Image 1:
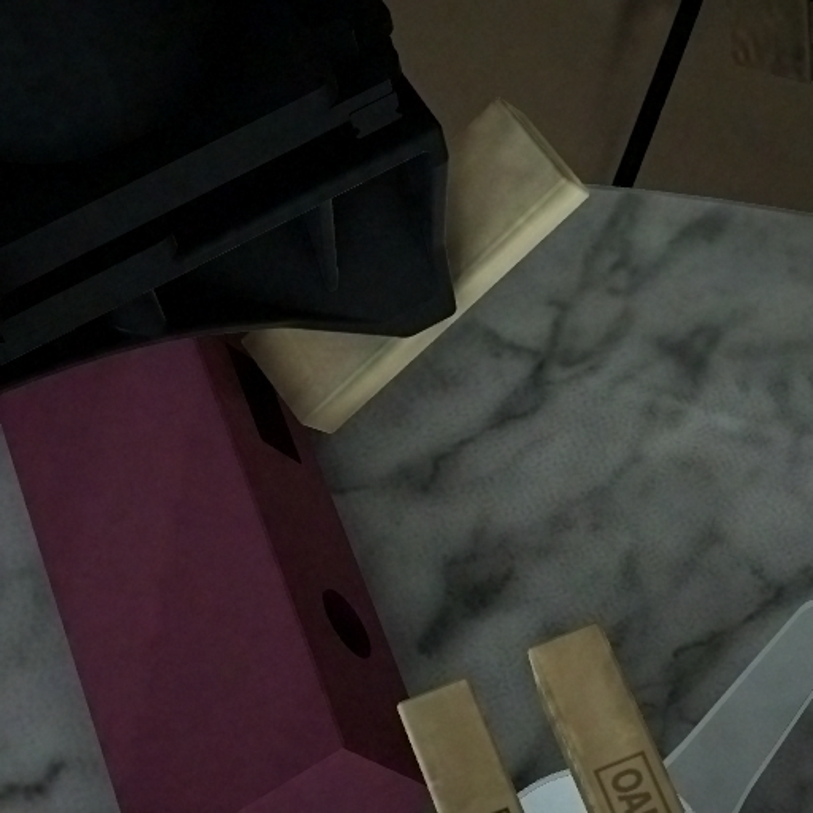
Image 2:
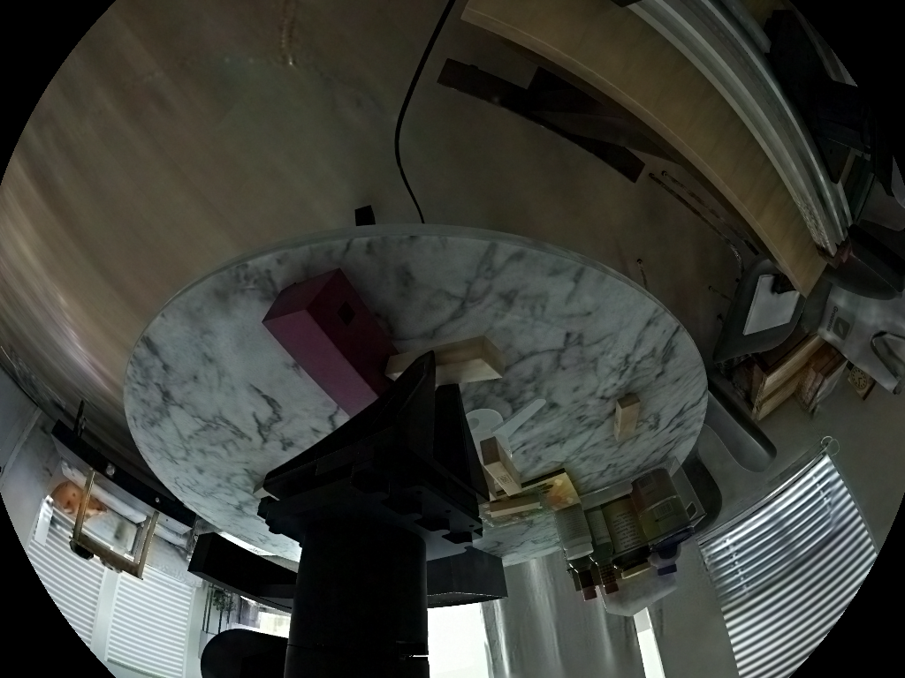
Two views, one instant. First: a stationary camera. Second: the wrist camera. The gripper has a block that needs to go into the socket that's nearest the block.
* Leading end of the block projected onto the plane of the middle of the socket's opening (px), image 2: (392, 373)
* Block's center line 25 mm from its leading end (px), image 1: (369, 309)
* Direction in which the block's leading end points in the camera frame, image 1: [-0.72, 0.66, 0.22]
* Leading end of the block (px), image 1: (284, 388)

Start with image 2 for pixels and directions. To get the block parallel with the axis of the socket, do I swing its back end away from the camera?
Yes

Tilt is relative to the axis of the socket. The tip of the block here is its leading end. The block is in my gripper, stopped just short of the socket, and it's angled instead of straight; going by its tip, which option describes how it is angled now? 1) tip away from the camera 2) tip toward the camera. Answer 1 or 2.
1
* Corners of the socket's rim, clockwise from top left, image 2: (386, 352), (405, 376), (397, 394), (377, 370)
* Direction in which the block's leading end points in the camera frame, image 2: [-0.79, 0.18, 0.58]
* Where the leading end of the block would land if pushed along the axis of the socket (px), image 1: (263, 402)

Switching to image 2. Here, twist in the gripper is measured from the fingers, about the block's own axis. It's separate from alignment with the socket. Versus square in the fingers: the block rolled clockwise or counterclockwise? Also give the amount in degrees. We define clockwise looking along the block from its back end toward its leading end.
14 deg counterclockwise

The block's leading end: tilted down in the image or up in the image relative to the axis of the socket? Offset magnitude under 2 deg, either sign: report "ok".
Down
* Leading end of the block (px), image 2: (398, 373)
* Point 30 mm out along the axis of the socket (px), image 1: (377, 327)
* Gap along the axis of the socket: 6 mm
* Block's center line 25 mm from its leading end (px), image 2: (425, 368)
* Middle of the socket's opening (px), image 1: (263, 403)
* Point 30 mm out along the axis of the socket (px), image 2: (428, 371)
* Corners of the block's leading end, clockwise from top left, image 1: (237, 340), (269, 351), (331, 436), (301, 426)

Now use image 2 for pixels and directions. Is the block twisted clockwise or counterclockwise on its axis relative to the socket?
Counterclockwise

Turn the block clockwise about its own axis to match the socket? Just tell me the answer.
Yes
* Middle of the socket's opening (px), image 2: (392, 373)

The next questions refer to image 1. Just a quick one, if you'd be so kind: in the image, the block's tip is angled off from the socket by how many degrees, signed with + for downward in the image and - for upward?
+9°

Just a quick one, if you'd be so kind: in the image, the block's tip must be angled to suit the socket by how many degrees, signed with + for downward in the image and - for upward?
-9°
